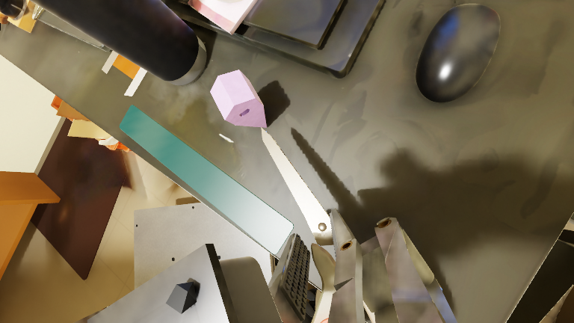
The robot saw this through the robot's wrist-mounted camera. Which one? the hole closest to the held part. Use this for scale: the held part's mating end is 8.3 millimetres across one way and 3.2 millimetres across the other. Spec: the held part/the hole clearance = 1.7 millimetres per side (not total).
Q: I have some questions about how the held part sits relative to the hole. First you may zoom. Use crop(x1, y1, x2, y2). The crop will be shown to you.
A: crop(210, 70, 310, 170)
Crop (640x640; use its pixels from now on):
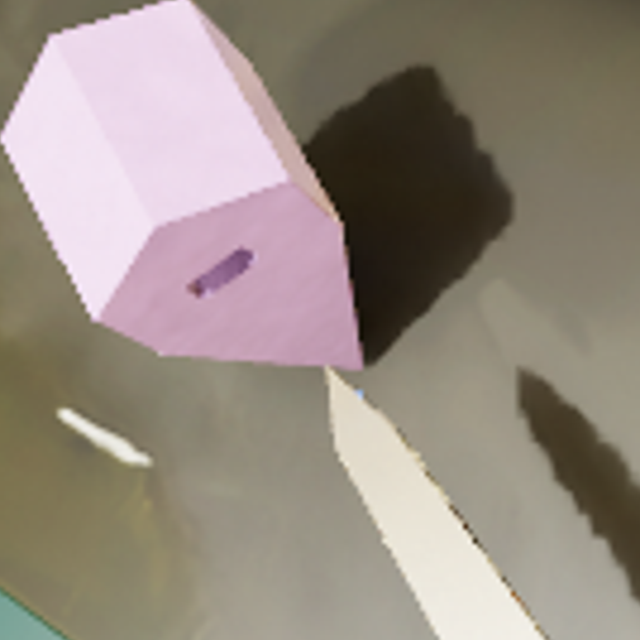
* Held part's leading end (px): [329, 365]
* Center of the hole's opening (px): [223, 273]
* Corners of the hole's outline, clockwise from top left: [183, 288], [243, 245], [261, 259], [203, 300]
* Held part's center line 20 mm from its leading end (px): [383, 470]
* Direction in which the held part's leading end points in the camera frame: [-0.44, -0.83, 0.35]
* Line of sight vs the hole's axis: 60°
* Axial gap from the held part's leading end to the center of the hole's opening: 22.7 mm
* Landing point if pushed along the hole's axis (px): [264, 248]
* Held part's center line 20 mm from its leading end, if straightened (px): [389, 473]
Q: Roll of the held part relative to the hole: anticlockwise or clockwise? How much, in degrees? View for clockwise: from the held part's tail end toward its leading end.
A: Unclear from this view: probably between 38° clockwise and 3° anticlockwise. I'd look again from closer, or from another side.
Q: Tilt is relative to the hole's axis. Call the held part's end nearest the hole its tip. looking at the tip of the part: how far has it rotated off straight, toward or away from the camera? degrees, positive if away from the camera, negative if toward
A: +6°
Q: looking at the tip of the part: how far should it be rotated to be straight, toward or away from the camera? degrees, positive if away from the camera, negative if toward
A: -6°
